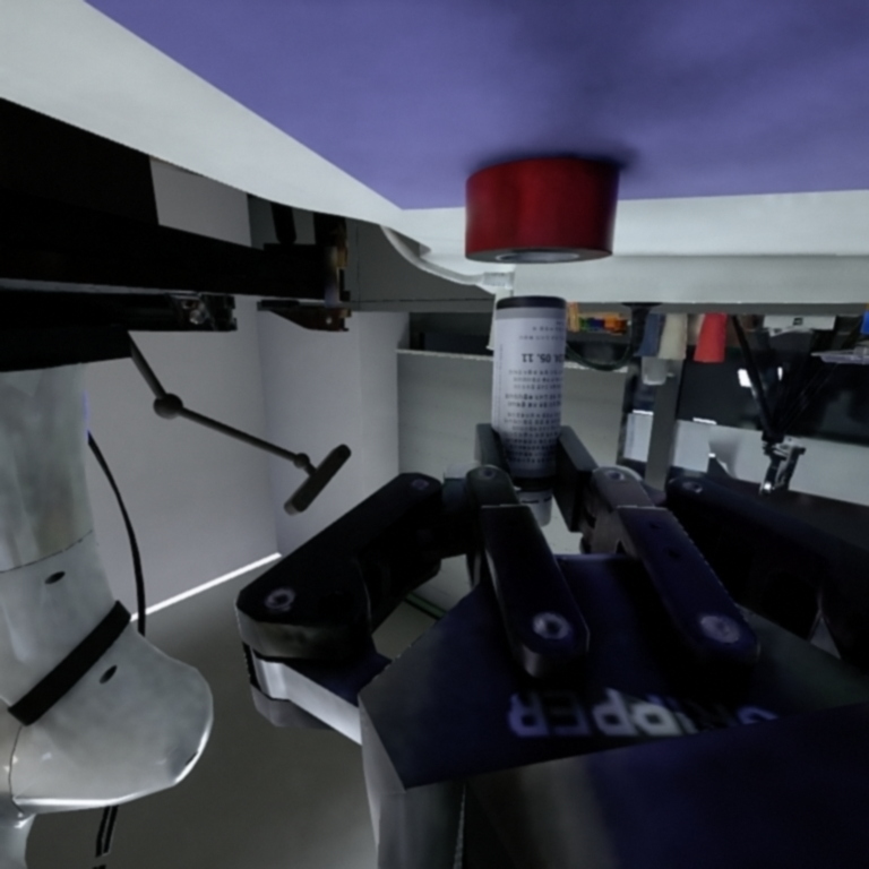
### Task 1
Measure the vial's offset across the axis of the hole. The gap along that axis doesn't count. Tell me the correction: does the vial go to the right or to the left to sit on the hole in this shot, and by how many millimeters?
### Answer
To the right, 1.0 millimeters

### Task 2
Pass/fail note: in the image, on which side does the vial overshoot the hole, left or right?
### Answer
Left

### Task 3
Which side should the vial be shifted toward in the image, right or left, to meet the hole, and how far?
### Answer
Right, 1.0 mm

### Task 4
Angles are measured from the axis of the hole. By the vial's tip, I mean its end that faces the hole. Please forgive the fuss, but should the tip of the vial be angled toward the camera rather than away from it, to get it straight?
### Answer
Yes

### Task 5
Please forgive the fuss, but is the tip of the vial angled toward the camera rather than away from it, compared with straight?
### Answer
No

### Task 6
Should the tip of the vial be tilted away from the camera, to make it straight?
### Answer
No

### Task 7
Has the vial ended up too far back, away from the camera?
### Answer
No

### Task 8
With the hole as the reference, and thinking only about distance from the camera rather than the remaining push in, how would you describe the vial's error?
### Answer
Closer to the camera than the target

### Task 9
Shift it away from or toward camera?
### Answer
Away
